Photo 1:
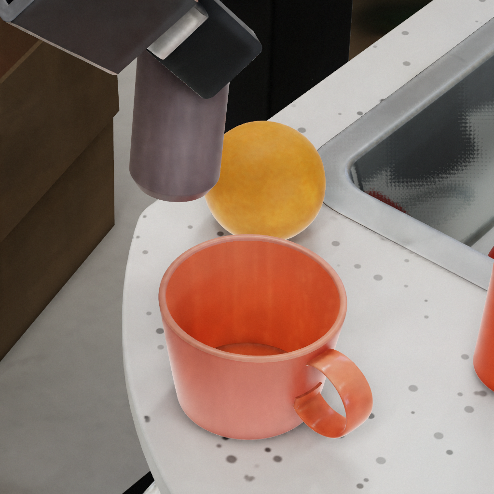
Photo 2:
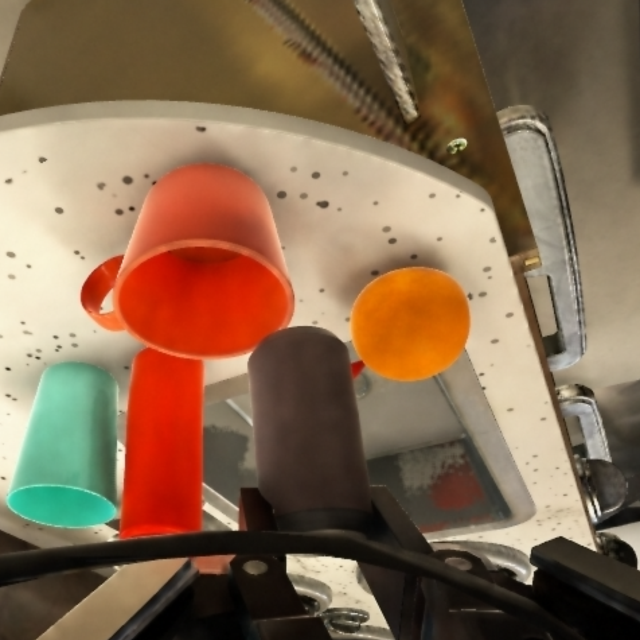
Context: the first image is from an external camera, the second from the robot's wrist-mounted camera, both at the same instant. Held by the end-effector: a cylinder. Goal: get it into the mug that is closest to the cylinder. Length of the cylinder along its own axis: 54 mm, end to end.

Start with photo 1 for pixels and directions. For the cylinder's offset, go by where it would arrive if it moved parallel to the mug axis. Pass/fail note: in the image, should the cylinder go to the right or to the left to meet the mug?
To the right

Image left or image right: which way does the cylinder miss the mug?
Image left

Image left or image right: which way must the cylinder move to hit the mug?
Image right

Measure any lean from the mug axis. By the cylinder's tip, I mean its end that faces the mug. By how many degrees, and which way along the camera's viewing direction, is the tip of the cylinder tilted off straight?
6° toward the camera

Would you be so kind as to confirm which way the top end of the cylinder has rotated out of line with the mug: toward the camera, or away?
Away

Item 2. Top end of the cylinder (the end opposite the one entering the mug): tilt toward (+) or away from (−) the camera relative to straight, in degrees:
-6°

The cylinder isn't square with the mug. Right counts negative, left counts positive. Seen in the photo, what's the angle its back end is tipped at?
-4°

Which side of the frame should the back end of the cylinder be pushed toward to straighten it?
Left

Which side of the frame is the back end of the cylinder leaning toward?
Right

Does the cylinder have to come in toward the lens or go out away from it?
in
